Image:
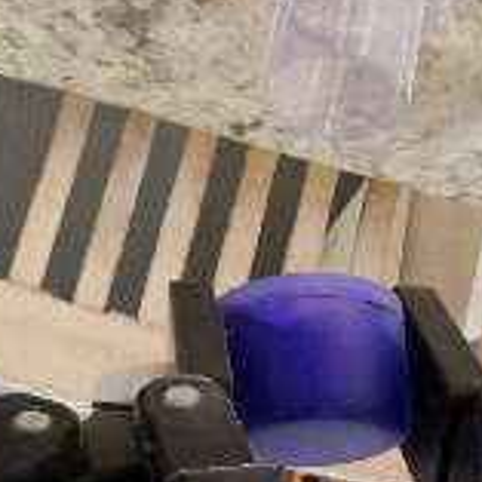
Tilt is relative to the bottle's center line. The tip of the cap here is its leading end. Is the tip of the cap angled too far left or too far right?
Too far left
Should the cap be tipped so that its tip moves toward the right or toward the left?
Its tip should move toward the right.
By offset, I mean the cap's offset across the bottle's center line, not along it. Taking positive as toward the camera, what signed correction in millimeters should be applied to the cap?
+9 mm
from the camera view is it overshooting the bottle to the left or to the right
to the right
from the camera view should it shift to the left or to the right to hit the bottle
to the left
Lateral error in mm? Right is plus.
2 mm
